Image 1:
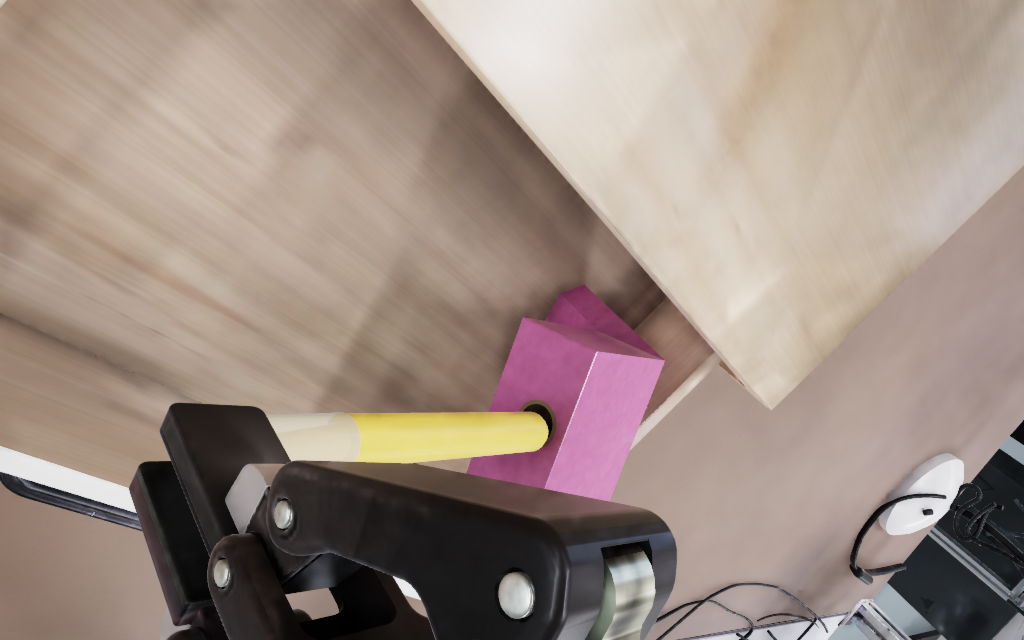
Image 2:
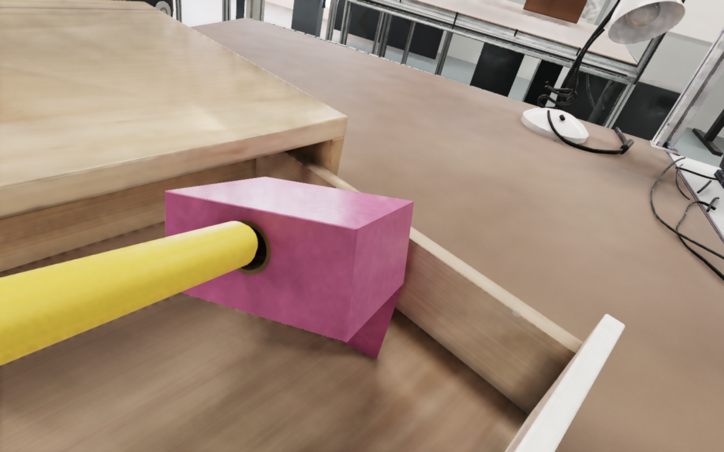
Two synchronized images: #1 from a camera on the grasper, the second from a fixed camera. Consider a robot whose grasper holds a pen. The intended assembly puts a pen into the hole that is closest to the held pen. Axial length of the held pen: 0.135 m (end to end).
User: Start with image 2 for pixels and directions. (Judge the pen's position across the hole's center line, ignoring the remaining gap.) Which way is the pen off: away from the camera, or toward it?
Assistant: toward

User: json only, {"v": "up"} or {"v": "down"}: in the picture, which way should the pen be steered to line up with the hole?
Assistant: {"v": "down"}
